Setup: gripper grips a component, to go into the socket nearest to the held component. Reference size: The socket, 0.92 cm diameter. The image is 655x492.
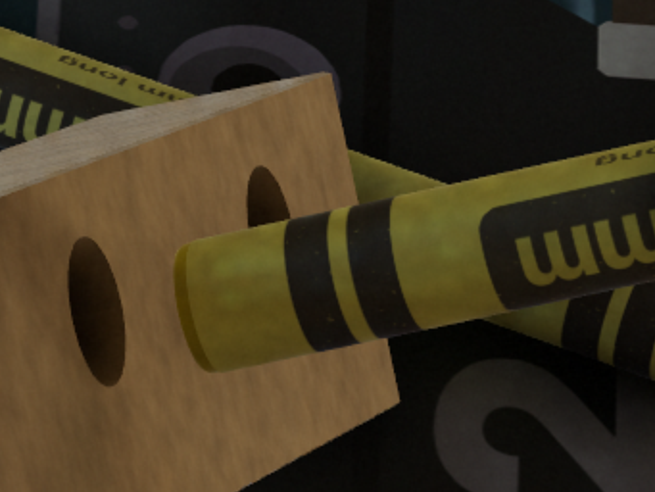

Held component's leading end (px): (193, 309)

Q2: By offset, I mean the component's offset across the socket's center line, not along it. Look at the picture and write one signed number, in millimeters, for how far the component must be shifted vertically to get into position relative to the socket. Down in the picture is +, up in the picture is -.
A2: -0.9 mm

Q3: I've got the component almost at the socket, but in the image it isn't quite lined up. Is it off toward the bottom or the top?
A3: bottom
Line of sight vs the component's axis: 75 degrees
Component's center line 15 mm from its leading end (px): (431, 258)
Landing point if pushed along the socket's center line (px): (100, 327)
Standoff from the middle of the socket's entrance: 6.0 mm
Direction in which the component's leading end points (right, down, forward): [-0.95, 0.20, 0.22]

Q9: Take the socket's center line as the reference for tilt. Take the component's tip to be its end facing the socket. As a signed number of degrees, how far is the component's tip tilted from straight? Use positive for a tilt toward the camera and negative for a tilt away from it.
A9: +3°

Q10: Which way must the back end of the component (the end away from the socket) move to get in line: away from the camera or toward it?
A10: Toward it

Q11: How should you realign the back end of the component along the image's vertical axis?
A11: Tilt it down

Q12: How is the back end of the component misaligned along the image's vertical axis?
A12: Tilted up
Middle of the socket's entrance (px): (97, 311)
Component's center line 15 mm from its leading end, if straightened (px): (428, 266)
